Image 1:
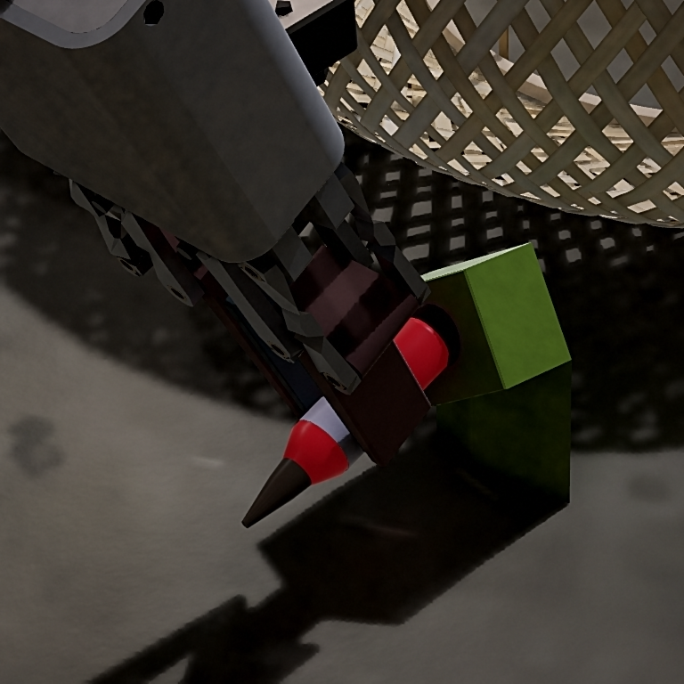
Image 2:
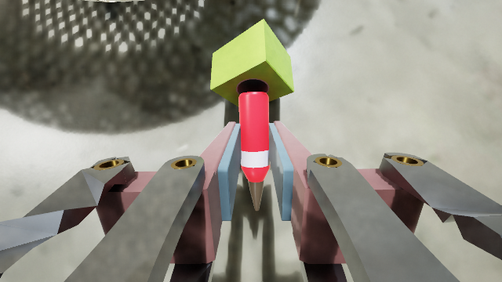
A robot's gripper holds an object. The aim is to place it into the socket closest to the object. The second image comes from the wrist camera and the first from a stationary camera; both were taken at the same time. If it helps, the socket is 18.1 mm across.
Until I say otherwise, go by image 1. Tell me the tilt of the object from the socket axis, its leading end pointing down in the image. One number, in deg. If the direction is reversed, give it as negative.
-21

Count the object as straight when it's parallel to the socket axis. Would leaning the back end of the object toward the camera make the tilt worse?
No
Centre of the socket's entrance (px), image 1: (434, 336)
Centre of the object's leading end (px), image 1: (426, 339)
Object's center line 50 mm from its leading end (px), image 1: (302, 466)
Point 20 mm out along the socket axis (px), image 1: (383, 358)
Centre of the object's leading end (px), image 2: (253, 93)
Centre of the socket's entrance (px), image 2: (252, 89)
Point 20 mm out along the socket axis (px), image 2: (253, 119)
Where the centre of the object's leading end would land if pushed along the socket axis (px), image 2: (253, 88)
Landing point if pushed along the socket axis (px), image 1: (435, 335)

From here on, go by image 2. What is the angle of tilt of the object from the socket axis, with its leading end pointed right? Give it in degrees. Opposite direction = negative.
0
